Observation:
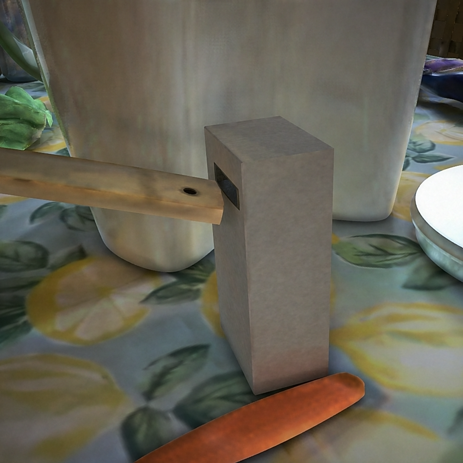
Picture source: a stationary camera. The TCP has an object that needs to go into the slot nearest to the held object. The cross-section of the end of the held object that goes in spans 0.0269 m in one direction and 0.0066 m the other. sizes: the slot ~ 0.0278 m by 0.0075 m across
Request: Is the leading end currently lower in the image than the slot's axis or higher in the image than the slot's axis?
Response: Lower
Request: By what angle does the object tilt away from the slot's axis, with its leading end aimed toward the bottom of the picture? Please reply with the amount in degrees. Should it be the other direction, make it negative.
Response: +18
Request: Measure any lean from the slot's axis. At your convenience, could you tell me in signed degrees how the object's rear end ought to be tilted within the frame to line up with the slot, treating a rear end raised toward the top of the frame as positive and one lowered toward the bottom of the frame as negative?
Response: -18°
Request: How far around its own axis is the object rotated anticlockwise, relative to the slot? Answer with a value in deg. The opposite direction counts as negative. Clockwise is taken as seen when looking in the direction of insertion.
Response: -5
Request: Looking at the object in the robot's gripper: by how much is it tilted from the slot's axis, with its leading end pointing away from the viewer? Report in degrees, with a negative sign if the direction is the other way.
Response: -1
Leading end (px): [221, 202]
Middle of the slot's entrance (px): [226, 185]
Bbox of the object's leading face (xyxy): [216, 183, 227, 223]
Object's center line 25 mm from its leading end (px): [155, 192]
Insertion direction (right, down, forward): [0.95, -0.18, 0.24]
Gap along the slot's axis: 2.8 mm
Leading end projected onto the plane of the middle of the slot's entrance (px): [228, 201]
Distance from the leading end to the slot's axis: 6.1 mm
